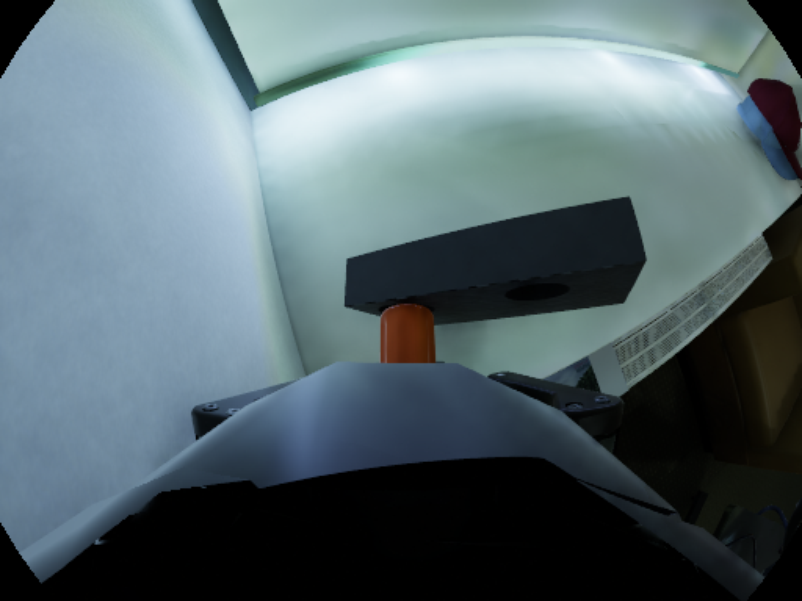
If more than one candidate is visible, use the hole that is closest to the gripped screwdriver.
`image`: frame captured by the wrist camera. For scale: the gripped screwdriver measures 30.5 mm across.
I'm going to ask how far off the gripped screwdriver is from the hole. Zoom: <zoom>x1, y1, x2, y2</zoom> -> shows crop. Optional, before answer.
<zoom>310, 240, 470, 400</zoom>
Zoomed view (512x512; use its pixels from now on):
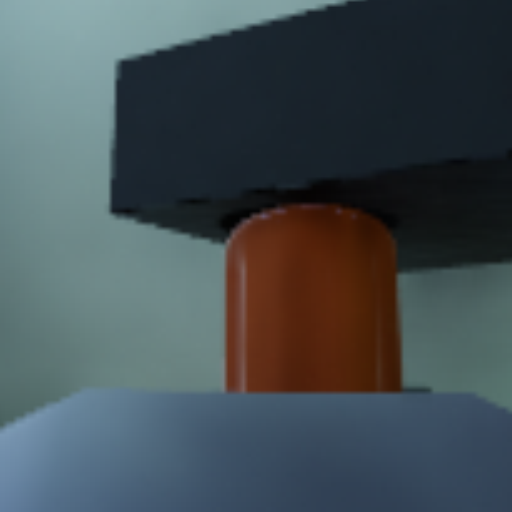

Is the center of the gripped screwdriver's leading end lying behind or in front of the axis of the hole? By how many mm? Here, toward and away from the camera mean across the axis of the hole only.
Hard to tell from this view: probably between 19.0 mm in front and 1.0 mm behind. A closer look or another angle would help.

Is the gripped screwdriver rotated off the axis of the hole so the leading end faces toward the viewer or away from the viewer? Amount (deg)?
11° away

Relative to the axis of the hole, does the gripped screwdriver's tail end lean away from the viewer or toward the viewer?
Toward

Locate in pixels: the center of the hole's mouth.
(308, 224)

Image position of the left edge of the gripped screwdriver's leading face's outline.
(233, 231)

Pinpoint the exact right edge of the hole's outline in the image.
(400, 224)

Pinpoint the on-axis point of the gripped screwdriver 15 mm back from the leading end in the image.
(311, 308)

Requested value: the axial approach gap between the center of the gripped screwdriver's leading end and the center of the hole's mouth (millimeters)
3.3

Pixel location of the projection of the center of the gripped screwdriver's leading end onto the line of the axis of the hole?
(308, 241)

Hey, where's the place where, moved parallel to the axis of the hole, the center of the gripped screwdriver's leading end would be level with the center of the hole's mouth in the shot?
(310, 211)

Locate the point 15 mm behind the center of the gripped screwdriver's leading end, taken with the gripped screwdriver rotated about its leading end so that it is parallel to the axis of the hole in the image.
(310, 311)

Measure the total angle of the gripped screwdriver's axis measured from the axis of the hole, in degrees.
11

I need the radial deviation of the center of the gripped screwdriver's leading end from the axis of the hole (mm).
11.4
